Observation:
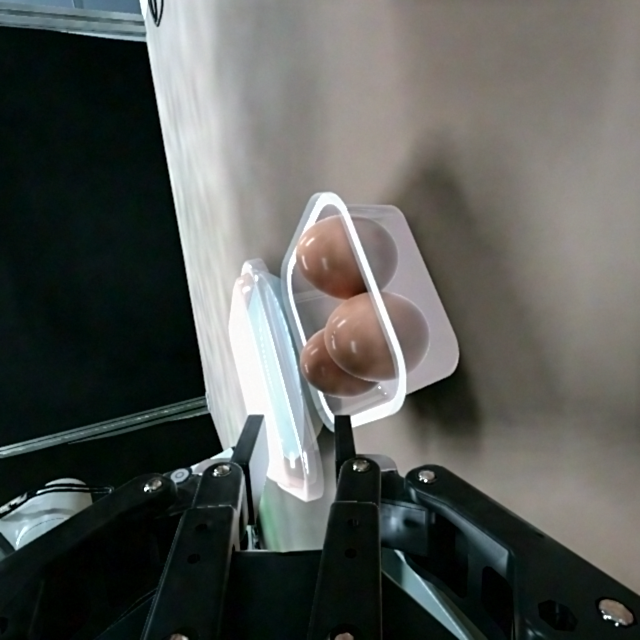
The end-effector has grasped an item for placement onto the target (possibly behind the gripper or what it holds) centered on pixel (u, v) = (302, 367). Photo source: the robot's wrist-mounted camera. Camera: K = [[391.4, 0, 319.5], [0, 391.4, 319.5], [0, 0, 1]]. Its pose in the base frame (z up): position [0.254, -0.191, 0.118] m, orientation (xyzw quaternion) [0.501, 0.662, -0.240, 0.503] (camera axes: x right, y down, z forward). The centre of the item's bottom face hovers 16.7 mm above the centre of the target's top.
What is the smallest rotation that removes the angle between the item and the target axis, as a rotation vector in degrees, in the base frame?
[-3, -2, 0]
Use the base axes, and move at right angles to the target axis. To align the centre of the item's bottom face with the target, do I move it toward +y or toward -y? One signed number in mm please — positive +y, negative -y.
-4.5
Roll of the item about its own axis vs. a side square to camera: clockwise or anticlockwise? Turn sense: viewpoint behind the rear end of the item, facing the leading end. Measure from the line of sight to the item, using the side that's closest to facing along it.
anticlockwise
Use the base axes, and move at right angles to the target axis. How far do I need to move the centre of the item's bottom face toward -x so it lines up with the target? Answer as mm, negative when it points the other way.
1.4
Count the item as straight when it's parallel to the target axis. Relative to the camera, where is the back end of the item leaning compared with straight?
Away from the camera
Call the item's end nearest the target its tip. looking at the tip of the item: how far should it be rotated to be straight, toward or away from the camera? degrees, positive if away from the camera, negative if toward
+4°
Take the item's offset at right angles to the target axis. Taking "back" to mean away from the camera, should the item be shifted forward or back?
back
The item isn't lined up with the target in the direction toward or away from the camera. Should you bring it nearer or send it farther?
Farther
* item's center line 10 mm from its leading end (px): (255, 387)
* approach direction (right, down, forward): [0.91, -0.19, 0.38]
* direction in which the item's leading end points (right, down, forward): [0.93, -0.20, 0.32]
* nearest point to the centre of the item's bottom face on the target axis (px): (271, 375)
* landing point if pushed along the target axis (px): (306, 374)
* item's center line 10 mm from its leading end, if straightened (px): (255, 387)
